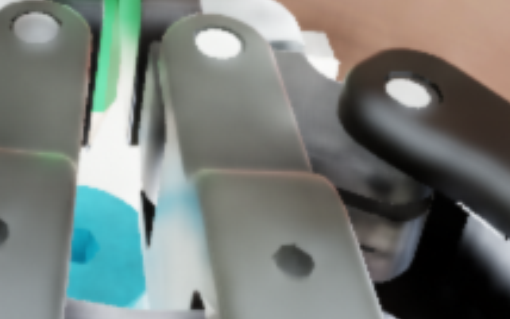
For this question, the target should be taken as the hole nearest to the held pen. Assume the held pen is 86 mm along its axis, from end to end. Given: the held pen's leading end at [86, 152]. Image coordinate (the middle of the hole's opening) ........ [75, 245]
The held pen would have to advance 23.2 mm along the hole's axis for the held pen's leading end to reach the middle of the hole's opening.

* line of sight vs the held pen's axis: 49°
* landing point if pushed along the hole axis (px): [75, 252]
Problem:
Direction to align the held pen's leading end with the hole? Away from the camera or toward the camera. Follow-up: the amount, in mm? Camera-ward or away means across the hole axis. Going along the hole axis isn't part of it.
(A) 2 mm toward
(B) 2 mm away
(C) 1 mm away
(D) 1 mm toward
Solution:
B
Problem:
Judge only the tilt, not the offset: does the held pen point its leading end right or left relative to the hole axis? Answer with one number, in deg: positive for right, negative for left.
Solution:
0
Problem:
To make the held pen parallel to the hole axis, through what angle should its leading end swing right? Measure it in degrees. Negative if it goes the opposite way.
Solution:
0
